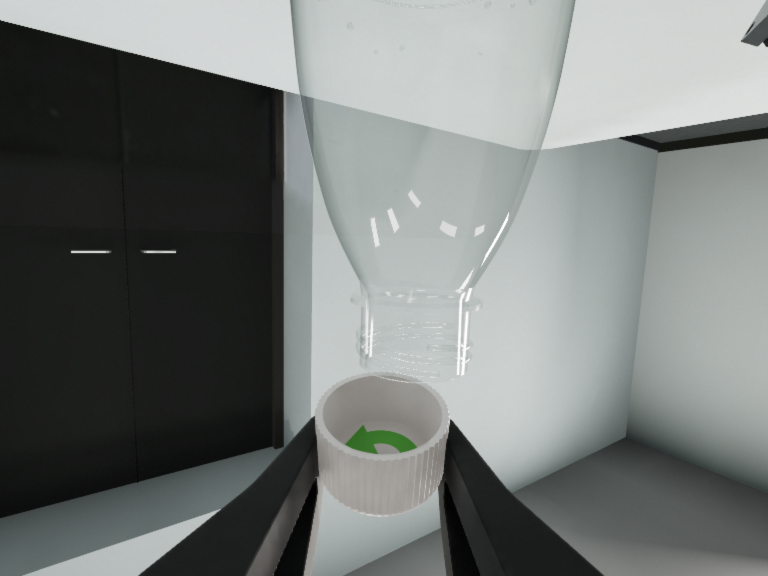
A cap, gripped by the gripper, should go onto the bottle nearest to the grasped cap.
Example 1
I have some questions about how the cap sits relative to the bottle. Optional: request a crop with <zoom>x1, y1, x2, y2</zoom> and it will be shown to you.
<zoom>200, 296, 480, 576</zoom>
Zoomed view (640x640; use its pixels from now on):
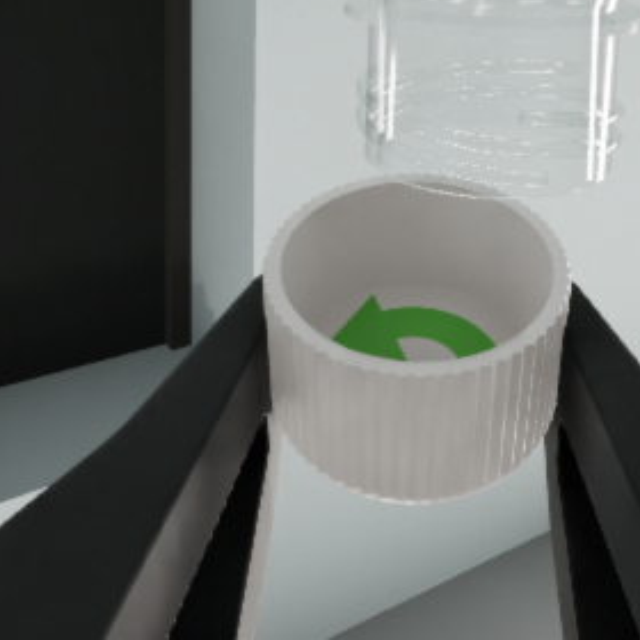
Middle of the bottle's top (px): (486, 157)
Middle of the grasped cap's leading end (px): (417, 259)
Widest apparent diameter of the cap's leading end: 308 px
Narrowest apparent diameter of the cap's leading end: 204 px
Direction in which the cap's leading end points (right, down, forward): [0.02, -0.93, -0.37]
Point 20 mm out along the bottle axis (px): (479, 326)
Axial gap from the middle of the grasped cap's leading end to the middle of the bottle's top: 8 mm
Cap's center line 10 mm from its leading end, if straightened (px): (414, 350)
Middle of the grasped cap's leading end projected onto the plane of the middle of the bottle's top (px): (419, 181)

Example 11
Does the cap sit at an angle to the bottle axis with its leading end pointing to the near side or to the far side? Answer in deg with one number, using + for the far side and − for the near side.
-15

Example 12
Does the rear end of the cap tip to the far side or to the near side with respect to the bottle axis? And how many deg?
15° to the far side

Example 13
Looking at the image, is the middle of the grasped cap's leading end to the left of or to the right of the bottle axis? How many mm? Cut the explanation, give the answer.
7 mm left

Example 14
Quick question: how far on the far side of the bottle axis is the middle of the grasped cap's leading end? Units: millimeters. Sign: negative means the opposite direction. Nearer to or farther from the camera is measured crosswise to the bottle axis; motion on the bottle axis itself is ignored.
-9

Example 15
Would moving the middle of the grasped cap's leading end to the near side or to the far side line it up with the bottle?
Far side
